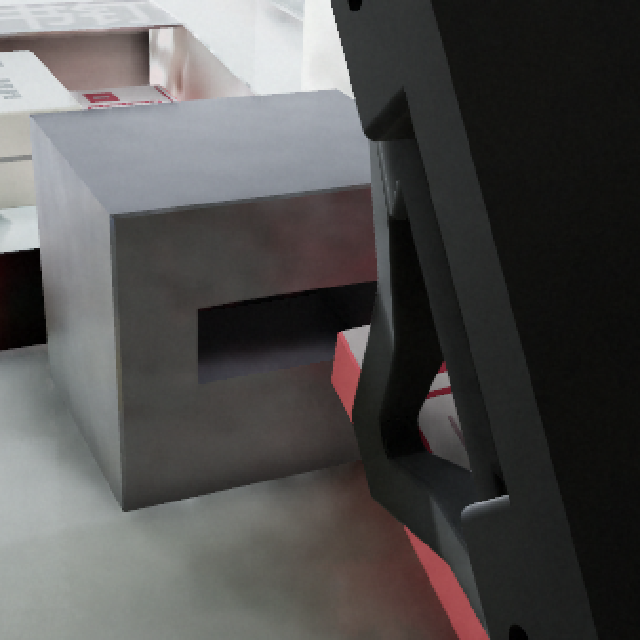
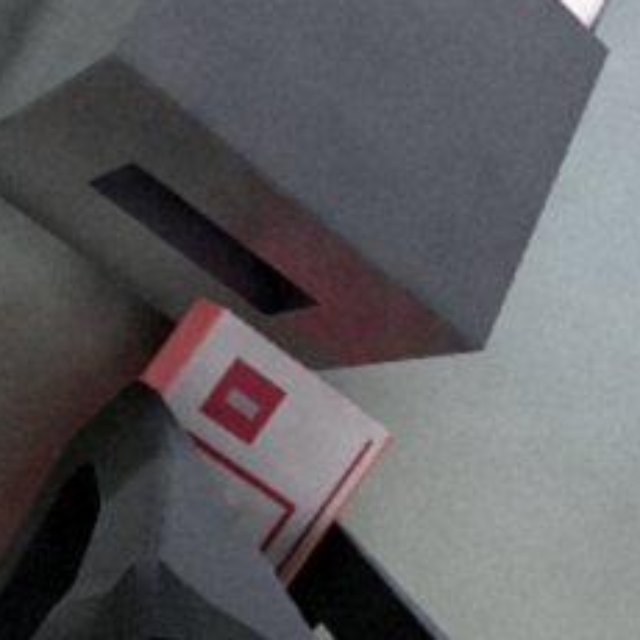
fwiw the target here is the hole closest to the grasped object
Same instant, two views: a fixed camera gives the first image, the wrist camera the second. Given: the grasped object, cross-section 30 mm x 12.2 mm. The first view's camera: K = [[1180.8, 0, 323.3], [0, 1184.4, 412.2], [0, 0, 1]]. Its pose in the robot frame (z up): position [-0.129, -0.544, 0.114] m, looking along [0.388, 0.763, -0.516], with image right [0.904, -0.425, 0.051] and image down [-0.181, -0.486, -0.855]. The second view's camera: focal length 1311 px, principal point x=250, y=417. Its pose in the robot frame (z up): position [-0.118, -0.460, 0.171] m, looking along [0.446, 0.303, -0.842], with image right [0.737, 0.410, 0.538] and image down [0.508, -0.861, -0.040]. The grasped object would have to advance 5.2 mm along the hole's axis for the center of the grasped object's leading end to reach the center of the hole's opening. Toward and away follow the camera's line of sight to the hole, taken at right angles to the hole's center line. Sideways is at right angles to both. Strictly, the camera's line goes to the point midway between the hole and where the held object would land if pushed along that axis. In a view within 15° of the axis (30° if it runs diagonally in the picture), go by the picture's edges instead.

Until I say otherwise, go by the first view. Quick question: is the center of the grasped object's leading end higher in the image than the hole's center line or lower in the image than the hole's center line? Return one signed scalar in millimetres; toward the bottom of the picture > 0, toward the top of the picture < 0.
-13.9
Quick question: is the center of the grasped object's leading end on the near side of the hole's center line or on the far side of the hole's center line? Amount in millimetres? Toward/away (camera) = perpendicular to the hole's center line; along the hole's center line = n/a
Far side, 15.3 mm
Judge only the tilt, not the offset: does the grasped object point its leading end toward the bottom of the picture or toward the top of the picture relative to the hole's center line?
Up
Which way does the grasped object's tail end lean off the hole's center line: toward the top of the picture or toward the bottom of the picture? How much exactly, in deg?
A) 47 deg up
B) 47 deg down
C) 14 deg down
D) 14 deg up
C
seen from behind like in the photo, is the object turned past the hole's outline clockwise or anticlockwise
anticlockwise
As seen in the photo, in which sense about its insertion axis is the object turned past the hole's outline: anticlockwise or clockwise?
anticlockwise
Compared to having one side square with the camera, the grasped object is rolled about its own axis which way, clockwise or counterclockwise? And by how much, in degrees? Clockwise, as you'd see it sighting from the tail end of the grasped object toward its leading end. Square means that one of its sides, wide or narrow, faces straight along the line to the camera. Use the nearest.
Clockwise, 27 deg
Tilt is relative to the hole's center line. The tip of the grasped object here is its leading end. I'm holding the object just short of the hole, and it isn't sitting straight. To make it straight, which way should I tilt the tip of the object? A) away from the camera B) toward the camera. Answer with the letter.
A
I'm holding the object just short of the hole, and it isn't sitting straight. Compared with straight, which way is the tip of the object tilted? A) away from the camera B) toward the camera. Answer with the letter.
B
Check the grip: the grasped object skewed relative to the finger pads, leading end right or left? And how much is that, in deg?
0 deg
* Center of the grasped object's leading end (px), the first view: x=419, y=335
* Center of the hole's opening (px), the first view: x=290, y=330
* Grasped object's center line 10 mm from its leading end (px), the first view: x=445, y=380
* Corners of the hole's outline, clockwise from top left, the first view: x=197, y=307, x=380, y=278, x=374, y=352, x=197, y=384
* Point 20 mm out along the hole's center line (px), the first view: x=346, y=390
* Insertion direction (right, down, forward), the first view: [-0.43, -0.49, 0.76]
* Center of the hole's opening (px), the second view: x=205, y=244
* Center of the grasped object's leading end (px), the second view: x=297, y=365
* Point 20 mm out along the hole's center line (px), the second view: x=136, y=378
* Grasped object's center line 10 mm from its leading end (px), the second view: x=253, y=425
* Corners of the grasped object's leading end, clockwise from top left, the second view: x=199, y=295, x=221, y=305, x=395, y=435, x=364, y=418
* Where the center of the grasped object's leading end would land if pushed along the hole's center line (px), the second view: x=312, y=332
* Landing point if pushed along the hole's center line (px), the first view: x=403, y=321
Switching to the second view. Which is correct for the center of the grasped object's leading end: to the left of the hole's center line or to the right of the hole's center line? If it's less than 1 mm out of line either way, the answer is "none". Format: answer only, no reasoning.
Right
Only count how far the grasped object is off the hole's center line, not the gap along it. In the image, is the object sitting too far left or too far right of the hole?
Right
